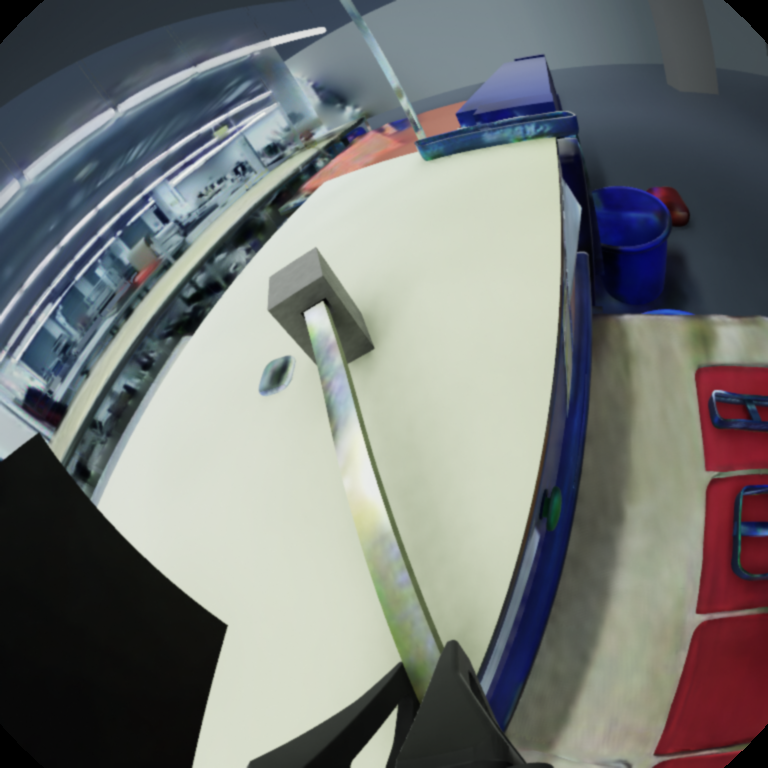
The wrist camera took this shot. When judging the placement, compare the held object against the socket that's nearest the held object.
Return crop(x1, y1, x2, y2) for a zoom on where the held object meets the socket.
crop(270, 260, 370, 360)
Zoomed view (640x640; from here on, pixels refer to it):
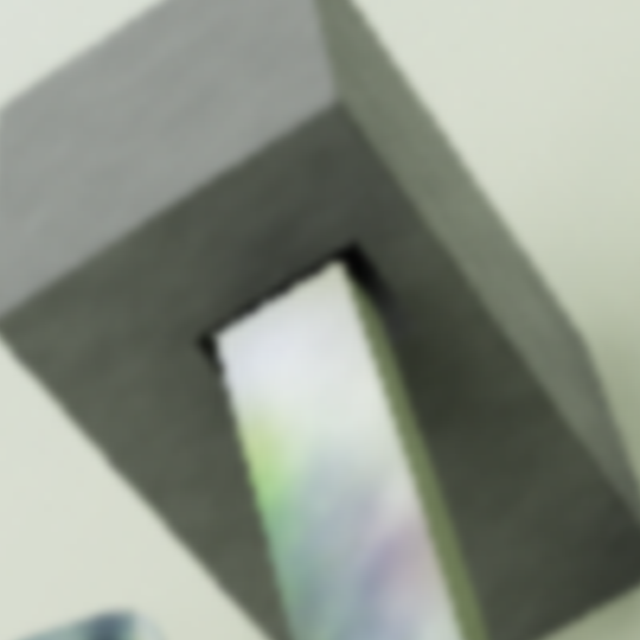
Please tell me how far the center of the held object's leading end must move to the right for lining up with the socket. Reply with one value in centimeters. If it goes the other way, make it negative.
+0.09
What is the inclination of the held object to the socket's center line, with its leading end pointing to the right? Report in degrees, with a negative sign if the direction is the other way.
-4
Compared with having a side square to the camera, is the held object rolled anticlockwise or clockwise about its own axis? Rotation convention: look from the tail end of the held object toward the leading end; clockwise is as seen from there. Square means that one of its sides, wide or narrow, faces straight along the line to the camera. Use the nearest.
Anticlockwise
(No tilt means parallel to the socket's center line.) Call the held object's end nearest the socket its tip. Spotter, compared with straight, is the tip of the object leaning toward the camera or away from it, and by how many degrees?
Toward the camera, 7°
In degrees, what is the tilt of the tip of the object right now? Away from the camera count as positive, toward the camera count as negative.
-7°
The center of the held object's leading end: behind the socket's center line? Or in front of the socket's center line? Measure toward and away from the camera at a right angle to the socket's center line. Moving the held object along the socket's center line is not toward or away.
In front
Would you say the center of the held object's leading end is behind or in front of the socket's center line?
In front
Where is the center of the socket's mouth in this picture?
[307, 334]
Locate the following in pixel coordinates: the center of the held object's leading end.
[296, 322]
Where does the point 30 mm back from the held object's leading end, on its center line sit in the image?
[352, 510]
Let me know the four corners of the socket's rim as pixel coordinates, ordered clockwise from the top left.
[193, 340], [354, 240], [419, 329], [262, 424]
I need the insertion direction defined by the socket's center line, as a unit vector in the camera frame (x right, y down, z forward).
[-0.24, -0.67, 0.70]
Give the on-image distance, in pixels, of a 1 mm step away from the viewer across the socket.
7.9
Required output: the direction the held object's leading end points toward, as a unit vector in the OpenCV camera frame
[-0.31, -0.73, 0.60]
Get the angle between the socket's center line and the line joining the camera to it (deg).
31°
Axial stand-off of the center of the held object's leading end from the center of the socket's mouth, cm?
0.73 cm
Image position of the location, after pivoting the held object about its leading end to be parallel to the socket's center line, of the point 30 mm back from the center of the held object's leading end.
[325, 486]
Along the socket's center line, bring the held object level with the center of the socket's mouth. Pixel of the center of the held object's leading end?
[290, 287]
